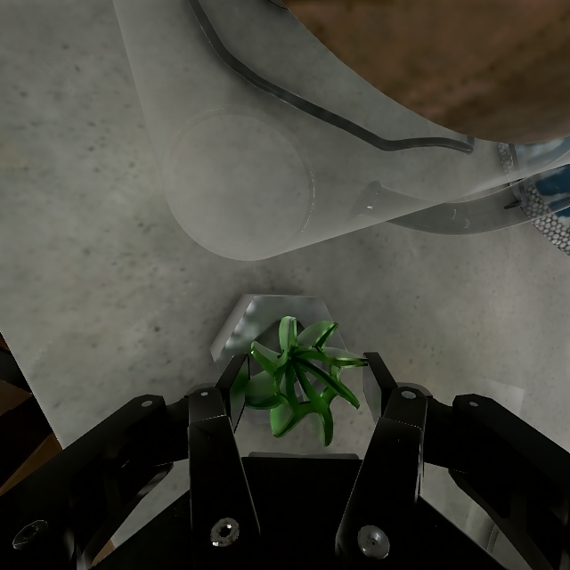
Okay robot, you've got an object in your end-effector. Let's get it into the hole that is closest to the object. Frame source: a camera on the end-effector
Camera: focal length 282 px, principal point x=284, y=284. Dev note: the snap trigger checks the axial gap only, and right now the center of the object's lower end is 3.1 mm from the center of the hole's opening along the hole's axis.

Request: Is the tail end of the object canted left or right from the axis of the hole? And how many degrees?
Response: left, 10 deg

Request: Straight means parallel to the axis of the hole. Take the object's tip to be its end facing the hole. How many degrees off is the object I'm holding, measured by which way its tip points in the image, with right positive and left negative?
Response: 10°

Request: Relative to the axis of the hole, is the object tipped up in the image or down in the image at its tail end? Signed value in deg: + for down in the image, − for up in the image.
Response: -2

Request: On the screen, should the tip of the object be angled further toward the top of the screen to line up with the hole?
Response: Yes

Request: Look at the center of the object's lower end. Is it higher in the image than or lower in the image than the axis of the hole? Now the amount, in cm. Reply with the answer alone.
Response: higher, 0.11 cm

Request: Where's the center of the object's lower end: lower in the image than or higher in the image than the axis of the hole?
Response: higher
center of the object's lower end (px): x=289, y=358
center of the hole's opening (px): x=287, y=358
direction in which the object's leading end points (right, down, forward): [-0.16, 0.04, 0.99]
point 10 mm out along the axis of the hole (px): x=293, y=362
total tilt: 10 deg
